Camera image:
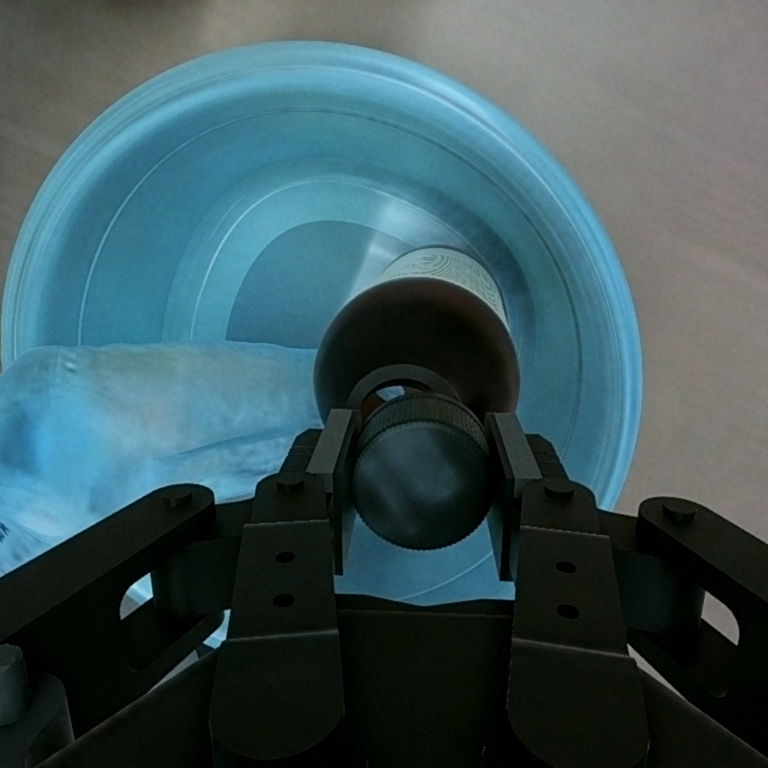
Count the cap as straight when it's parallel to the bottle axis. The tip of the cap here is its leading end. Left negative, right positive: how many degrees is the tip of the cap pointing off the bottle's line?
-4°
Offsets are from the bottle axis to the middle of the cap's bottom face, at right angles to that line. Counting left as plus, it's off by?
-6.4 mm
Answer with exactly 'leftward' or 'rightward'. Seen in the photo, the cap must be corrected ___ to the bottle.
leftward
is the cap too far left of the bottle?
no
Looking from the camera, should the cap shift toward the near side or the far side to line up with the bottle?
Far side
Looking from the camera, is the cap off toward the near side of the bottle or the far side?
Near side
